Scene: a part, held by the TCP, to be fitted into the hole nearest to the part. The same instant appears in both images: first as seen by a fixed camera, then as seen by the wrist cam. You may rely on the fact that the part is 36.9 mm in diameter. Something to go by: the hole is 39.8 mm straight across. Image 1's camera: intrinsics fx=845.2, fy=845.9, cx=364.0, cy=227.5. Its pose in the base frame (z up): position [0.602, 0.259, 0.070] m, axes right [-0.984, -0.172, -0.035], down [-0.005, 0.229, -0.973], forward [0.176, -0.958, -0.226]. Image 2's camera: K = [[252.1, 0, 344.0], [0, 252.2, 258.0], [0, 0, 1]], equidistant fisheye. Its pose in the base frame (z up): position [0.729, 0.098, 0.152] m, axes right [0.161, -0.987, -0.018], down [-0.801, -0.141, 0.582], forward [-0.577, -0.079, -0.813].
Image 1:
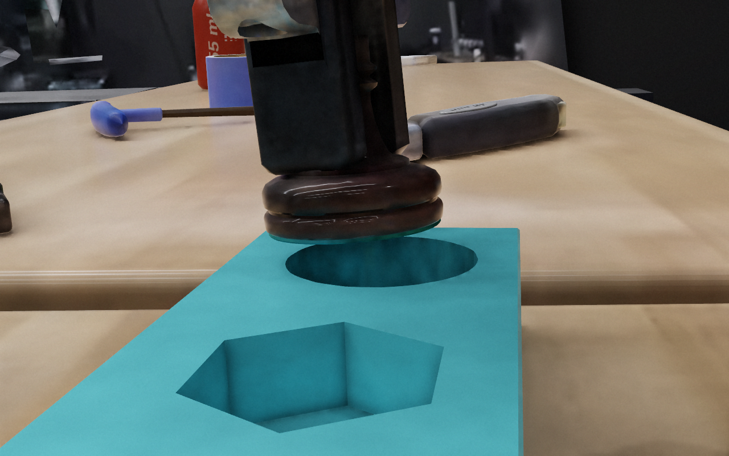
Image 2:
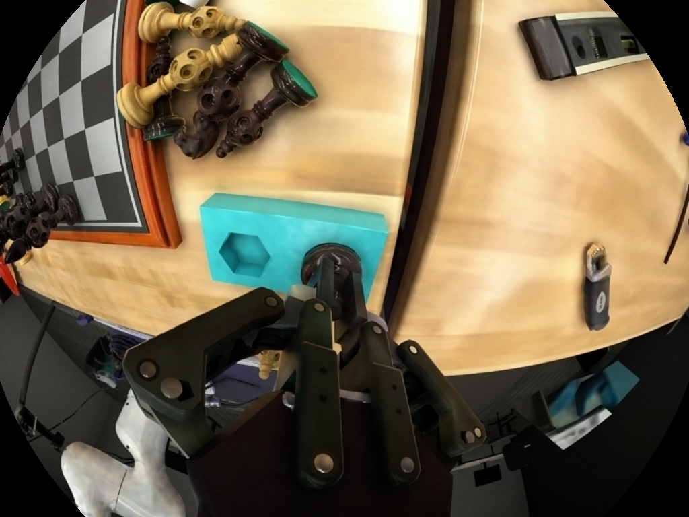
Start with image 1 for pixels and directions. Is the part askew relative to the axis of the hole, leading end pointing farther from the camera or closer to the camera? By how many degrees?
Closer, 3 degrees
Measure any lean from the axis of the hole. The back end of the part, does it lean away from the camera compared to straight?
Yes
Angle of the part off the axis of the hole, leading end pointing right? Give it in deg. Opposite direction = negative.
3
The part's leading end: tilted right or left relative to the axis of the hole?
Right
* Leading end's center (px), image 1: [354, 227]
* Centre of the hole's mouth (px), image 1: [380, 258]
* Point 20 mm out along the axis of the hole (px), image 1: [377, 163]
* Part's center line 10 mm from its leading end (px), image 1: [350, 179]
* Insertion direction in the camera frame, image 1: [0.04, 0.97, 0.23]
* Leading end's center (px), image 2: [331, 268]
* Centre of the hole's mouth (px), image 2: [331, 268]
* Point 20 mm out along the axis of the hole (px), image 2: [329, 289]
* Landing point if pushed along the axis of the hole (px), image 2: [332, 262]
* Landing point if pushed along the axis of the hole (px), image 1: [356, 259]
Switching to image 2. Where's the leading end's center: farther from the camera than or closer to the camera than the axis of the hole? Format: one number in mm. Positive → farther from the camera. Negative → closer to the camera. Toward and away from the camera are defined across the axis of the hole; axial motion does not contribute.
-5
